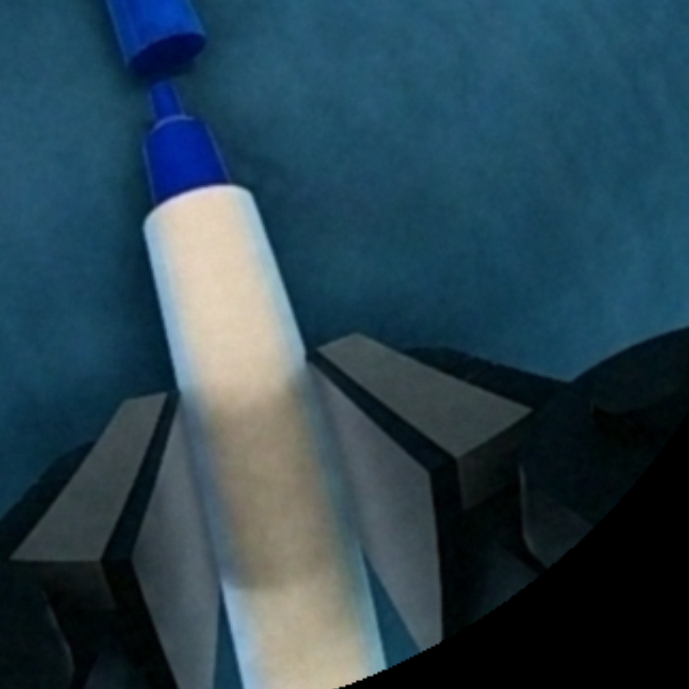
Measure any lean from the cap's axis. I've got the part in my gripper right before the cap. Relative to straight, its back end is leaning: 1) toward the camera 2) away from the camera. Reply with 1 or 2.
1
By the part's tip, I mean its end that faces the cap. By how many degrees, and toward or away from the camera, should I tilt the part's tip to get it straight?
20 degrees, toward the camera.
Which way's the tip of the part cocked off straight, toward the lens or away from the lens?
Away
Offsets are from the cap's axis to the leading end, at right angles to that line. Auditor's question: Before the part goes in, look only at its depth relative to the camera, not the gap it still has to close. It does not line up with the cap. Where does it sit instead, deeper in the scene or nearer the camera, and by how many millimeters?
Nearer the camera, 2.5 mm
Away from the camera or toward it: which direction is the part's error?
Toward the camera.
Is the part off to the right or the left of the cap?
It's off to the left.
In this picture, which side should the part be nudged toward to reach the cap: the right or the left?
It should be nudged toward the right.
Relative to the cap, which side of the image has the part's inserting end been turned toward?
Right
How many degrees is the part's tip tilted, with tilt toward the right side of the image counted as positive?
2°
